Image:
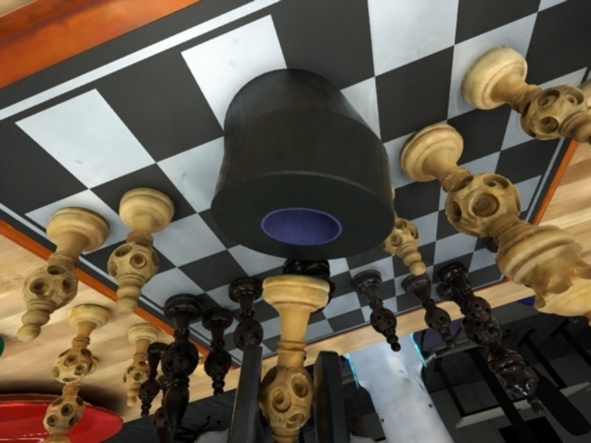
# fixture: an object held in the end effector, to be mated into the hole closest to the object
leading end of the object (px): [296, 281]
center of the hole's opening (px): [301, 228]
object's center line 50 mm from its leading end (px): [287, 418]
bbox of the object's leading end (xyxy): [263, 273, 329, 289]
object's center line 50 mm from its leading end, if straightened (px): [285, 419]
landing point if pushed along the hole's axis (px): [299, 246]
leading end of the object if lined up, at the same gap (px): [297, 268]
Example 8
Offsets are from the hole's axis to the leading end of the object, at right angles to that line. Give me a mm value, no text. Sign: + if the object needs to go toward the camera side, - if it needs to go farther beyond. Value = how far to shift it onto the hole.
18.3
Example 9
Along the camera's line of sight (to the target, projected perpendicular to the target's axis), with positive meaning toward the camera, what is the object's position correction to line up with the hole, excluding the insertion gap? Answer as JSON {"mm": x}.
{"mm": 18.3}
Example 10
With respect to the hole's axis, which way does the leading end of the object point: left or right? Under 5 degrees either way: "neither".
neither
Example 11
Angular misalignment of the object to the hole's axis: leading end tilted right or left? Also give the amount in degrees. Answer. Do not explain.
left, 1 degree
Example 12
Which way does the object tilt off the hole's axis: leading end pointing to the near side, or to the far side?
near side
